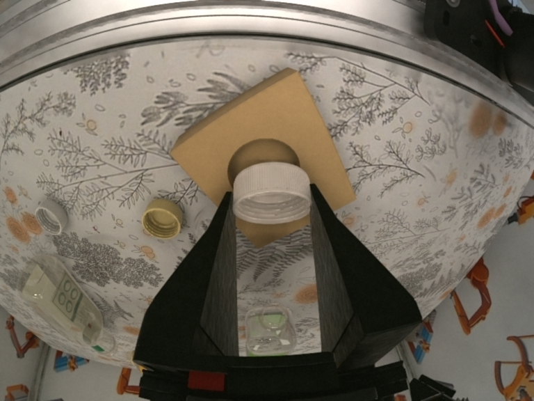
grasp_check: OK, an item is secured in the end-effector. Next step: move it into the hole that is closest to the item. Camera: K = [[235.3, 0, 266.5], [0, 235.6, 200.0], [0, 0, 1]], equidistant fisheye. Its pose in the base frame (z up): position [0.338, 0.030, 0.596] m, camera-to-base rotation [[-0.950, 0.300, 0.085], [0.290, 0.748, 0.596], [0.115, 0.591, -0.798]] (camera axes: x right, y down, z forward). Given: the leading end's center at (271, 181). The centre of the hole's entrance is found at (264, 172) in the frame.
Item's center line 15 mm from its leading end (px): (273, 207)
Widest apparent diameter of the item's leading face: 74 px
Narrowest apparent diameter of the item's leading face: 38 px
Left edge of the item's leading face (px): (235, 185)
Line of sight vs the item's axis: 60°
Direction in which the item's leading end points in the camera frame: [-0.04, -0.90, 0.43]
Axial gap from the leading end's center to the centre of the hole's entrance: 0.88 cm
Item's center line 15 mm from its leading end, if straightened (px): (275, 198)
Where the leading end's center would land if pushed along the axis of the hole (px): (269, 173)
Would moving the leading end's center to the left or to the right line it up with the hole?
Left
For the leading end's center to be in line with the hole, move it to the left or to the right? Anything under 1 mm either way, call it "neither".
Left
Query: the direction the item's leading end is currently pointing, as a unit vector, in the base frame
[-0.20, -0.43, -0.88]
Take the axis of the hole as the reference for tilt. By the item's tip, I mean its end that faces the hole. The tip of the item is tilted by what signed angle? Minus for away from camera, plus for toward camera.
+27°
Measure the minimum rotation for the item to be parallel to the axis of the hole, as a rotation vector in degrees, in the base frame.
[26, -12, 0]
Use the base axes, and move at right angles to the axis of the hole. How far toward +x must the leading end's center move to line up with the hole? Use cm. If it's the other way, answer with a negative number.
0.26
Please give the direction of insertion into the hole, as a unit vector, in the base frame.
[0.00, 0.00, -1.00]
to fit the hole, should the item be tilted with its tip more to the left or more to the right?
left
